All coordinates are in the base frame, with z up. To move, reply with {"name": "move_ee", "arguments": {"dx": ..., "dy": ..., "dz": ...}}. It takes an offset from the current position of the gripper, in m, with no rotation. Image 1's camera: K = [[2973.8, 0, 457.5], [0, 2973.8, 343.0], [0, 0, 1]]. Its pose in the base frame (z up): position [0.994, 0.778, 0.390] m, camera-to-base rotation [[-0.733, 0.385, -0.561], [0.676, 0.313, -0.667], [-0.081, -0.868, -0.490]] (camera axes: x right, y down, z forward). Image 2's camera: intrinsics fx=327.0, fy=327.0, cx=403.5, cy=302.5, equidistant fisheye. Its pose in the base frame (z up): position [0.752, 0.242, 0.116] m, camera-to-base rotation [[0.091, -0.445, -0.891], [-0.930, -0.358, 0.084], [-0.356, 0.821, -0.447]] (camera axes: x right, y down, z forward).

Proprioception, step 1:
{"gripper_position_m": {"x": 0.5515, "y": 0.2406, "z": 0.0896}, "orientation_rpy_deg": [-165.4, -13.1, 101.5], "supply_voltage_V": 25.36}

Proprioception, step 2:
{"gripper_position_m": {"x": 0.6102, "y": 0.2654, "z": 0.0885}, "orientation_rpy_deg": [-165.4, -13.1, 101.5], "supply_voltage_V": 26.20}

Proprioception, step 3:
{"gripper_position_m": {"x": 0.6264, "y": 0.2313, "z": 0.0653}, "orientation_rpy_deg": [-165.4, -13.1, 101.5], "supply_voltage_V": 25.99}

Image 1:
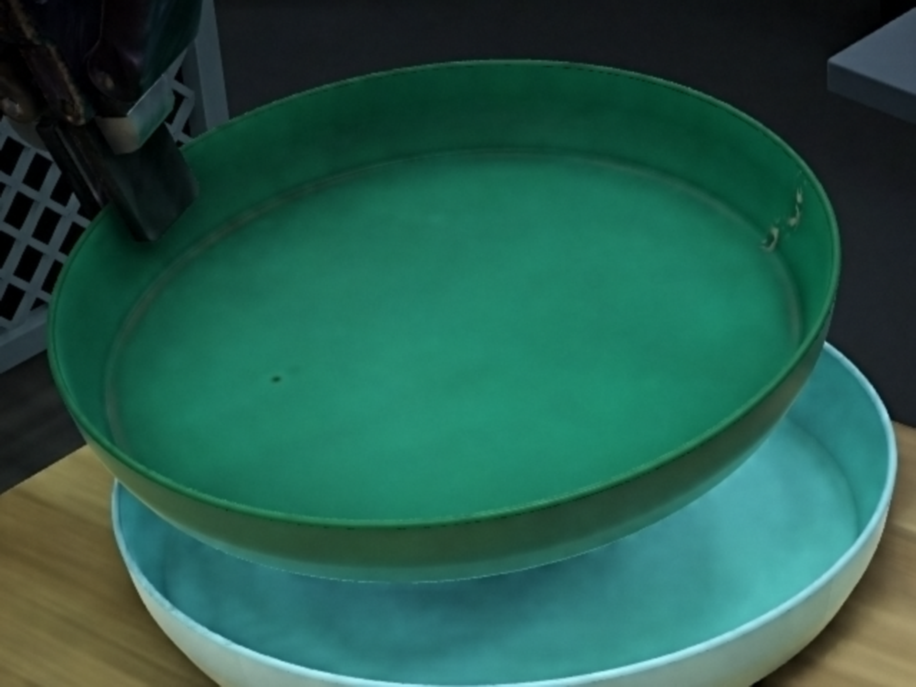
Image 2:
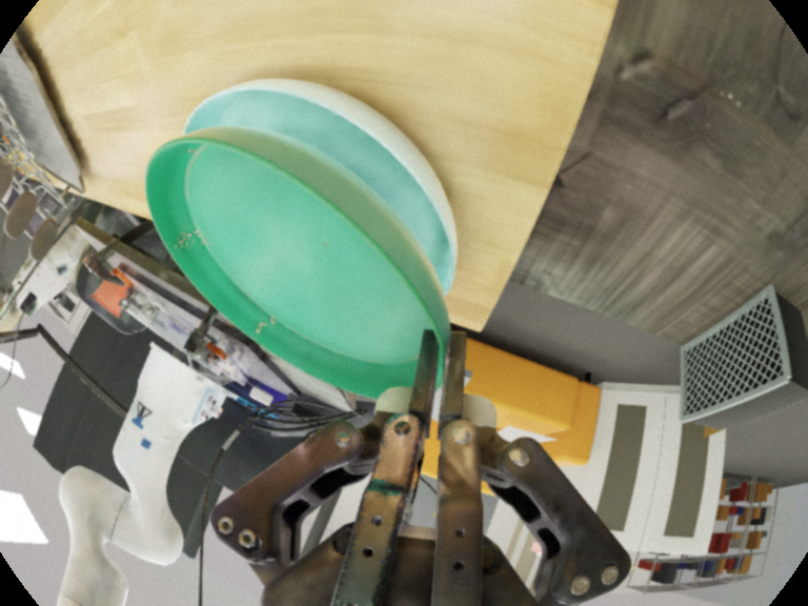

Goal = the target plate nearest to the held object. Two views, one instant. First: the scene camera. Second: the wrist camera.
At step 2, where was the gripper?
{"x": 0.6102, "y": 0.2654, "z": 0.0885}
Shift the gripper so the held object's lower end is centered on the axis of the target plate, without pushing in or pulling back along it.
{"name": "move_ee", "arguments": {"dx": -0.0009, "dy": 0.0133, "dz": 0.0000}}
